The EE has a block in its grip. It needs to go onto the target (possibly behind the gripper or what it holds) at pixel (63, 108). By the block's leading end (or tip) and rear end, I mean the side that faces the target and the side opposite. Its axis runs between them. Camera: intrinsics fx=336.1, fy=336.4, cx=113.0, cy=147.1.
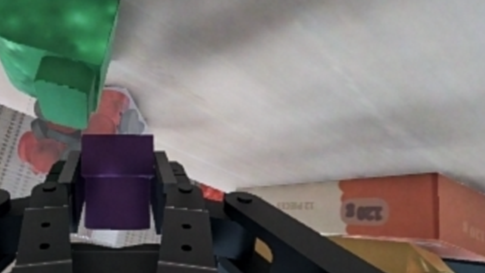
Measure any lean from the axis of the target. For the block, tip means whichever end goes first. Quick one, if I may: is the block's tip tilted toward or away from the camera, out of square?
Toward
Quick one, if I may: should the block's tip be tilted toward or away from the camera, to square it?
Away
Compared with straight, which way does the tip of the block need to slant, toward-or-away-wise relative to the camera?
Away from the camera
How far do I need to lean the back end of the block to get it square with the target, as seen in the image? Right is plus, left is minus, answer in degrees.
-14°
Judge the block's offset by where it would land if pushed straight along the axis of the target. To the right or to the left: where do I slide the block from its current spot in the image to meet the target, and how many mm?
To the left, 32.6 mm
